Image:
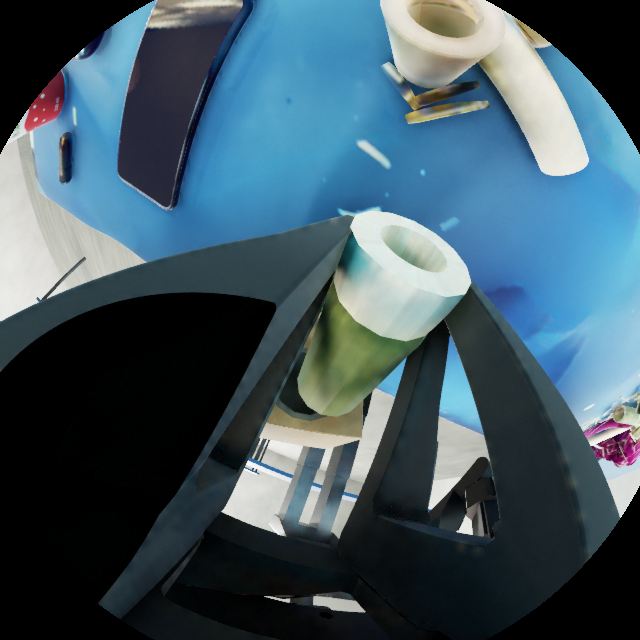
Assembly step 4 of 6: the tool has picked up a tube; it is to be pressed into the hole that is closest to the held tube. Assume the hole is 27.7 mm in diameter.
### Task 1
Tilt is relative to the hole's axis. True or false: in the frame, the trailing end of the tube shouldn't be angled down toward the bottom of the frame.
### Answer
False
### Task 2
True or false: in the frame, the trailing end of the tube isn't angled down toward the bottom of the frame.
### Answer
True
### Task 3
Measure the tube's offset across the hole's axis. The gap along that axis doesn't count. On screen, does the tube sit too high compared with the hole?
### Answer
No
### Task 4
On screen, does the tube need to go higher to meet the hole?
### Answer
Yes
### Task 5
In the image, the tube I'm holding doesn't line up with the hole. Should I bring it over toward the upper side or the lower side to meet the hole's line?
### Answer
upper
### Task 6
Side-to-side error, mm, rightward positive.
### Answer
7.3 mm
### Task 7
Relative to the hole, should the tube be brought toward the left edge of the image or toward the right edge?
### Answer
It should be brought toward the left edge.
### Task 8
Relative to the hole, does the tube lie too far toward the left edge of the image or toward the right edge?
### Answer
It lies too far toward the right edge.
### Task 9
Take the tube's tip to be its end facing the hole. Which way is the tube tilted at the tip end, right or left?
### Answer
Right
